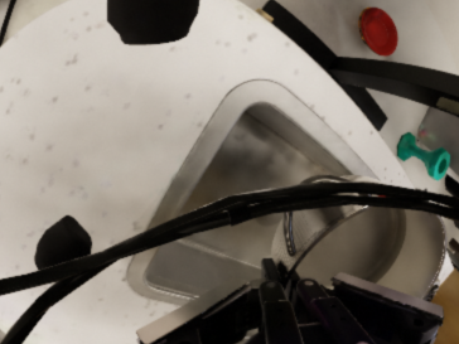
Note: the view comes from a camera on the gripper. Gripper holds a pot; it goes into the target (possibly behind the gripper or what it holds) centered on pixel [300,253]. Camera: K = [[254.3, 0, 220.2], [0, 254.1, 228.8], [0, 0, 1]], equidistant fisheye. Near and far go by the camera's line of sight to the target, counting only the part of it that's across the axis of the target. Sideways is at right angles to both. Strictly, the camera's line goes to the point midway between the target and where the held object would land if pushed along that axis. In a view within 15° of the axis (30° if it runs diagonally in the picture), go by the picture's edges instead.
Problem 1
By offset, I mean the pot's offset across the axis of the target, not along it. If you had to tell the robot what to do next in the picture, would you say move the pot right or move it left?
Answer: I'd say move it left.
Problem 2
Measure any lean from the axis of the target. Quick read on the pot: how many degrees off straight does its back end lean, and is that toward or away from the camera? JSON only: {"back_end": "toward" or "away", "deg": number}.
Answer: {"back_end": "toward", "deg": 12}
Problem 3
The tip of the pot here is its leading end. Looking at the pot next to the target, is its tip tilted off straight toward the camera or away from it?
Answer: Its tip is tilted off away from the camera.
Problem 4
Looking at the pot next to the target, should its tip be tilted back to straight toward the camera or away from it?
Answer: Its tip should be tilted back toward the camera.
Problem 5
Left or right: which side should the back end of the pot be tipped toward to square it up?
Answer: Right
